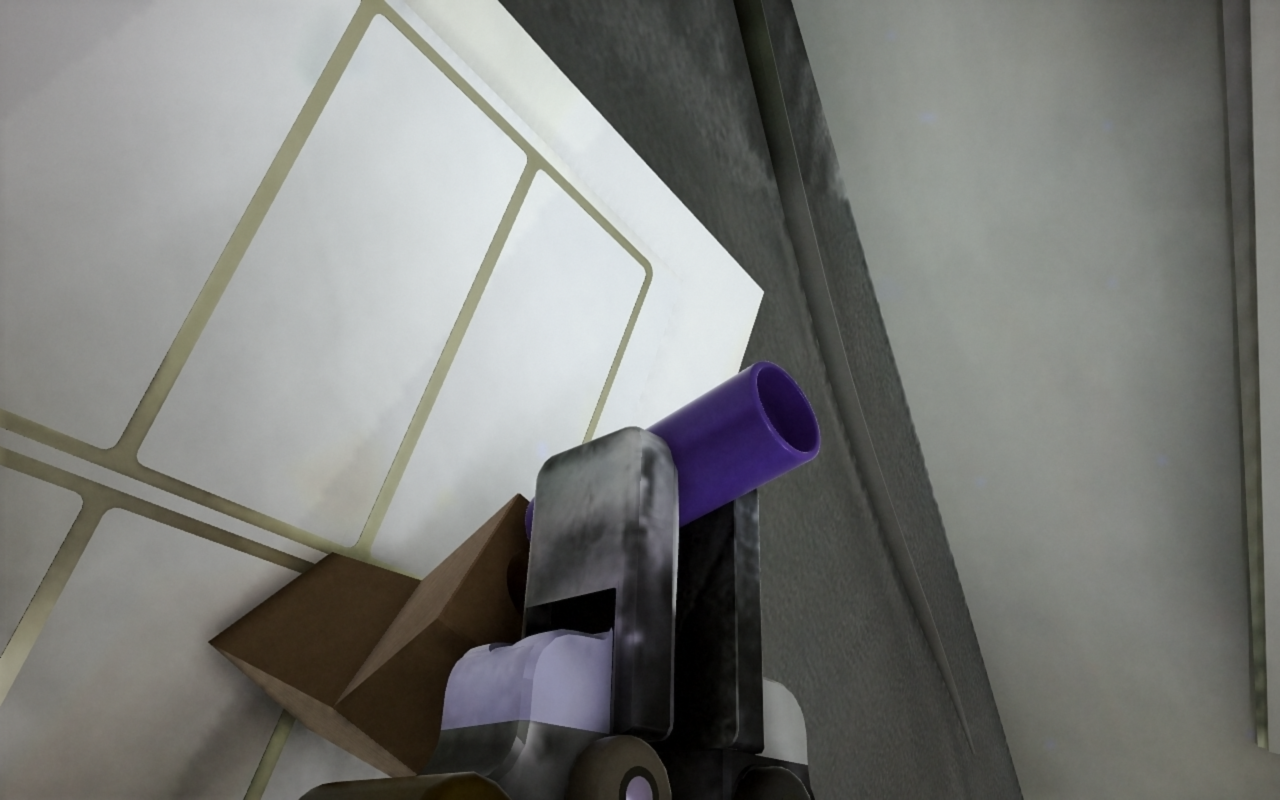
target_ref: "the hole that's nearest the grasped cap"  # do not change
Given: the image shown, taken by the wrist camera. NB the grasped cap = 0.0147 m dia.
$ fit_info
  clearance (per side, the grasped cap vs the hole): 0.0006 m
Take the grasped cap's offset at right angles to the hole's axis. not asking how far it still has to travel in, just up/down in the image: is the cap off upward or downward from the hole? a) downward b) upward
b

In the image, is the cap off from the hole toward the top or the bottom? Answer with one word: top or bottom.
top

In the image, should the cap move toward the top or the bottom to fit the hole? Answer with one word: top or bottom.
bottom

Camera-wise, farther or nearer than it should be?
Farther

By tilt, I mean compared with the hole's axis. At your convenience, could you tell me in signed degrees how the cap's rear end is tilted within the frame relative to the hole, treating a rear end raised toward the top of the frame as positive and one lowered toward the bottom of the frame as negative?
-8°

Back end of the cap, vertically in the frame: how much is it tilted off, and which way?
8°, down
